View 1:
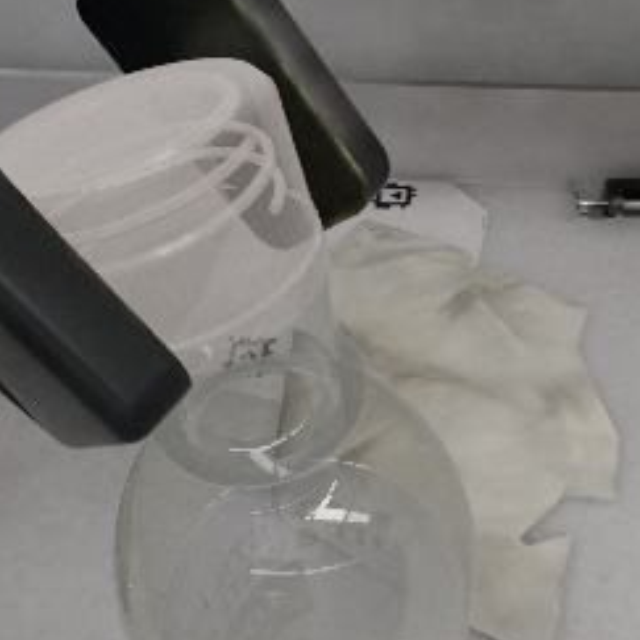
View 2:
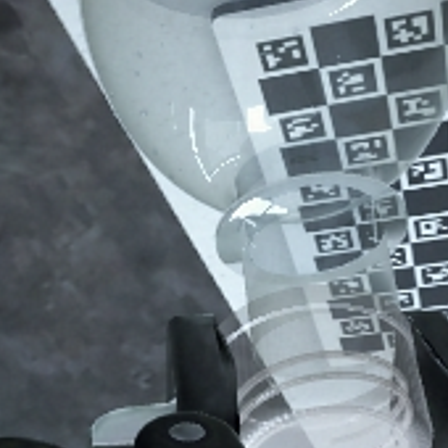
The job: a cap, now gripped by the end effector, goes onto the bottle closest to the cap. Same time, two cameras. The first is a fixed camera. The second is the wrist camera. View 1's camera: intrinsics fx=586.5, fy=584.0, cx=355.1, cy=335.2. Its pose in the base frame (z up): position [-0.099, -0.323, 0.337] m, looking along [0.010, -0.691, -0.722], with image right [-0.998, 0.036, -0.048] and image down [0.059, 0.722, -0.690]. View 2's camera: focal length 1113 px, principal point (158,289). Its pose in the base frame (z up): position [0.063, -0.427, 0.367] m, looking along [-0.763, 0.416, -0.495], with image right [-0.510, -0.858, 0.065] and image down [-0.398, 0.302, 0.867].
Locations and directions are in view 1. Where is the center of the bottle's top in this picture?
(255,378)

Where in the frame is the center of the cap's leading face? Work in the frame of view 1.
(196,283)

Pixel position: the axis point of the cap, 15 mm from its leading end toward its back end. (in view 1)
(135,162)

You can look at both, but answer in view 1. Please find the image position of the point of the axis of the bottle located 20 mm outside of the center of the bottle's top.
(226,268)

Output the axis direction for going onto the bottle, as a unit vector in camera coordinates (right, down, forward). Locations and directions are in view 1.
[0.05, 0.69, 0.72]

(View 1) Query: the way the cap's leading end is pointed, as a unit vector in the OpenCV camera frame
[0.22, 0.72, 0.66]

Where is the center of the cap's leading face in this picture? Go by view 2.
(308,351)

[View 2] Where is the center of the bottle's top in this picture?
(312,244)

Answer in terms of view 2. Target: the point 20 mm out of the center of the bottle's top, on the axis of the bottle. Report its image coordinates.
(330,355)

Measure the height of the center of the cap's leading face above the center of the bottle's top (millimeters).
19.9 mm

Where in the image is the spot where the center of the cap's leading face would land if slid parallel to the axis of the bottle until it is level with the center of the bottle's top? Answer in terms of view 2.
(292,240)

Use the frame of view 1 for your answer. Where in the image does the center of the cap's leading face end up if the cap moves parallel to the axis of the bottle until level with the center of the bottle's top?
(231,392)

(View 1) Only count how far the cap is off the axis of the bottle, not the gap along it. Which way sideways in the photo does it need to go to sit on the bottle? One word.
right

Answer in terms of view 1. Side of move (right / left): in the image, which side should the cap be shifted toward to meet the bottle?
Right

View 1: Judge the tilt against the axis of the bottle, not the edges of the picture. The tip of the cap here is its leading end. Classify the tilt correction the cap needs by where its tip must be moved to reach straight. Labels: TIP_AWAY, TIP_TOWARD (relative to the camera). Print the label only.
TIP_AWAY

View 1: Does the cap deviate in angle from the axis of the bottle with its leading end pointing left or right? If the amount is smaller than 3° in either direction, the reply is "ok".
right

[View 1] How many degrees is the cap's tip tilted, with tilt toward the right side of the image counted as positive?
8°

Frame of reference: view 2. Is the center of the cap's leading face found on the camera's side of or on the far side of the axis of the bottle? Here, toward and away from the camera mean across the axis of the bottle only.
camera's side

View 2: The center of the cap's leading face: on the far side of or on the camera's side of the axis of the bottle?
camera's side
